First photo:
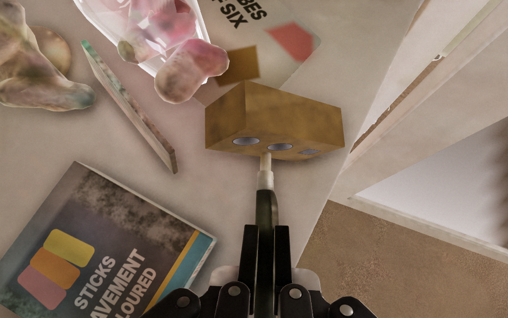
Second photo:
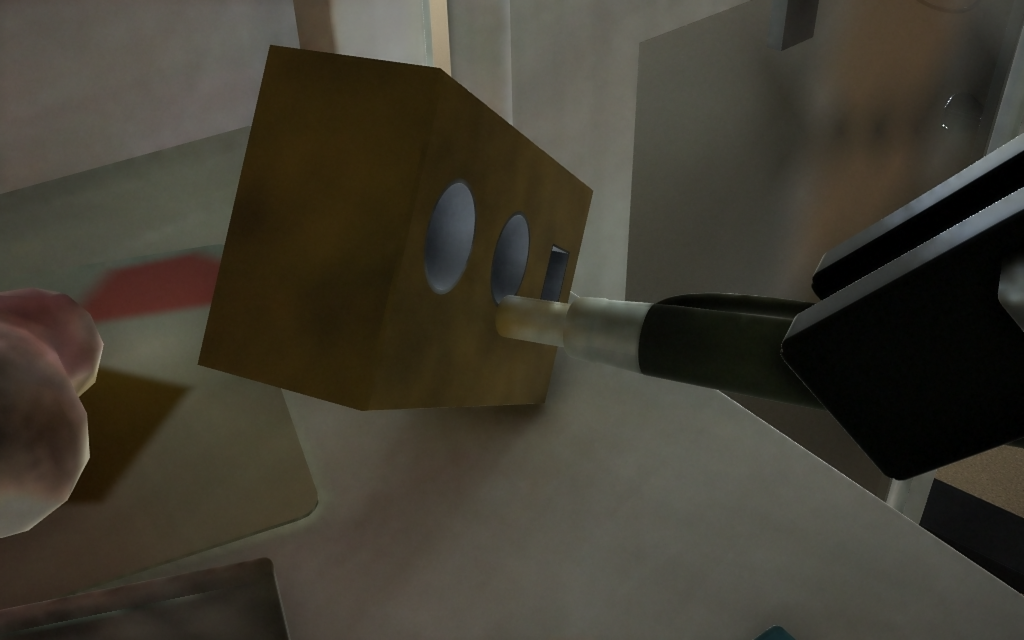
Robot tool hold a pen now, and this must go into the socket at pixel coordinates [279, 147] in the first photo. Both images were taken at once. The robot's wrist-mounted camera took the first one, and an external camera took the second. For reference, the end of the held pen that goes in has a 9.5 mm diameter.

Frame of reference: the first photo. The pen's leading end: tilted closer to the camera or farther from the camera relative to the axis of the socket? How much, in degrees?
farther, 6.7°
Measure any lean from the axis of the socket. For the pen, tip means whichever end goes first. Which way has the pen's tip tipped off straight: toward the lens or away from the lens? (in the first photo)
Away from the lens, by 6.7°.
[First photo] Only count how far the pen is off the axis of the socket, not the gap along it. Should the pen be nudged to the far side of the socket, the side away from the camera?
No
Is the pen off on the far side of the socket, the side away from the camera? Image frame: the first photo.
Yes
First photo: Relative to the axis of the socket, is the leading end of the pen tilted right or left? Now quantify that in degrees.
right, 2.9°
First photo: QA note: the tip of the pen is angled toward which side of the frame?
Right
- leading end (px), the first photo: [265, 153]
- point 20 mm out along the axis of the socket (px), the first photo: [282, 182]
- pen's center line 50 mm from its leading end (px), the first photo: [265, 243]
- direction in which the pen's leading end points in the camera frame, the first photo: [0.02, -0.94, 0.35]
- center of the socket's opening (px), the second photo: [511, 260]
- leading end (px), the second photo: [504, 315]
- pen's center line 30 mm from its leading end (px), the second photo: [707, 348]
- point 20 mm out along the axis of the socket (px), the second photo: [640, 287]
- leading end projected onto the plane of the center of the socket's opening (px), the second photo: [490, 312]
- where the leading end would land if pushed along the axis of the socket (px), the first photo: [265, 149]
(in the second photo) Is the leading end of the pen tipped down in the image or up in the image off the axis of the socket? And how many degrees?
down, 3.5°
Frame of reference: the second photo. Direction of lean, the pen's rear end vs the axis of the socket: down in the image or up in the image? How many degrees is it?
up, 3.5°
